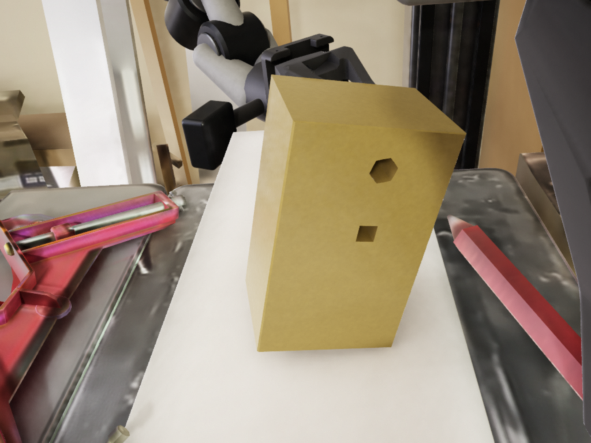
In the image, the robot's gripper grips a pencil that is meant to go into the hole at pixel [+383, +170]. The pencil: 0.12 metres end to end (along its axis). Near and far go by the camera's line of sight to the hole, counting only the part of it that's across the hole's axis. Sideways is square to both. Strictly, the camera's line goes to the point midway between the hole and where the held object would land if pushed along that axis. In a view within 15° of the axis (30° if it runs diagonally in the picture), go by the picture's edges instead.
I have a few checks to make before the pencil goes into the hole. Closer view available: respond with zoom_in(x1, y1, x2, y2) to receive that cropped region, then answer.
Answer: zoom_in(290, 110, 510, 330)
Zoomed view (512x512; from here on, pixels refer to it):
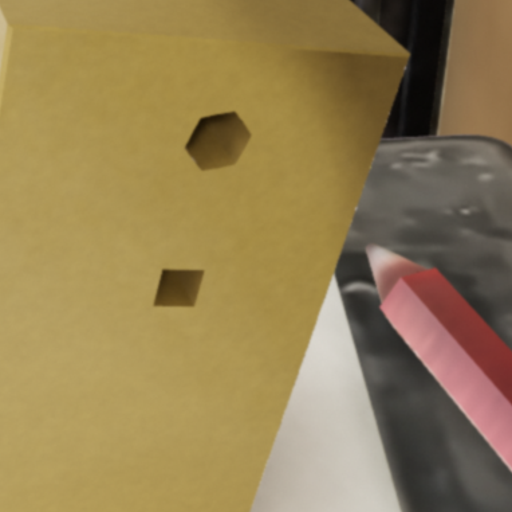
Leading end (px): [368, 244]
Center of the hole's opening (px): [218, 141]
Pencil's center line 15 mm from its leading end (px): [438, 326]
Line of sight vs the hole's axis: 34.6 degrees
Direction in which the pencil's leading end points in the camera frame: [-0.28, -0.59, 0.75]
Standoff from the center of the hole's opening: 22.8 mm
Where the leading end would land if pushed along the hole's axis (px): [294, 152]
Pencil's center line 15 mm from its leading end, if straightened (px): [428, 320]
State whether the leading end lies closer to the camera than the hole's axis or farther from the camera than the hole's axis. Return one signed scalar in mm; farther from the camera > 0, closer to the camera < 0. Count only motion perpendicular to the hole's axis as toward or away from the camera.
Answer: 8.7
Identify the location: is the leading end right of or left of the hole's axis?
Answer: Right
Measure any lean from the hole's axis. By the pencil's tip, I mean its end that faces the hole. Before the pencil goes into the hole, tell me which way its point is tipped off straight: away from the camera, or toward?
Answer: Toward
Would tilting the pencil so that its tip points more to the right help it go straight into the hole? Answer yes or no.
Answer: yes
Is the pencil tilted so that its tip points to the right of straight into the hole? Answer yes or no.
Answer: no
